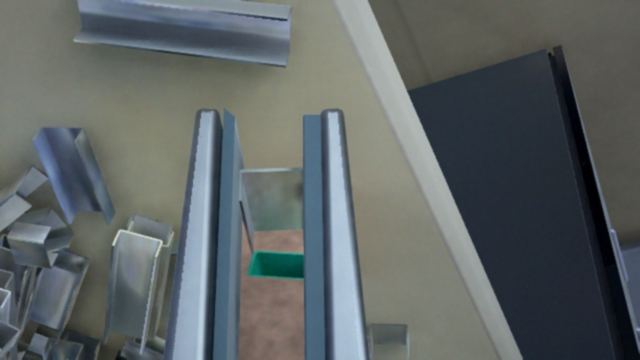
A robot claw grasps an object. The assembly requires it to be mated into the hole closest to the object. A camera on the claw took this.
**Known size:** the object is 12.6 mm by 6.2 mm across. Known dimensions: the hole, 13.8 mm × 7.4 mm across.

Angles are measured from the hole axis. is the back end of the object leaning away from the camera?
no

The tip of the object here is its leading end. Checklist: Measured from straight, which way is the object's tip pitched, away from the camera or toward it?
The tip is pitched 26° away from the camera.

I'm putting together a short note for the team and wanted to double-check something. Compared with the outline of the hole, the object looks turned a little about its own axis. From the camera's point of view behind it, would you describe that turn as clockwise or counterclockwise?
Counterclockwise

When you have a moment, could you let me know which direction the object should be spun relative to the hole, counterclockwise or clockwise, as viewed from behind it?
Clockwise

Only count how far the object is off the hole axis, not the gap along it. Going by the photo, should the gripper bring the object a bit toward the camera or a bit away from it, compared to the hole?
A bit away from the camera, 2.9 mm.
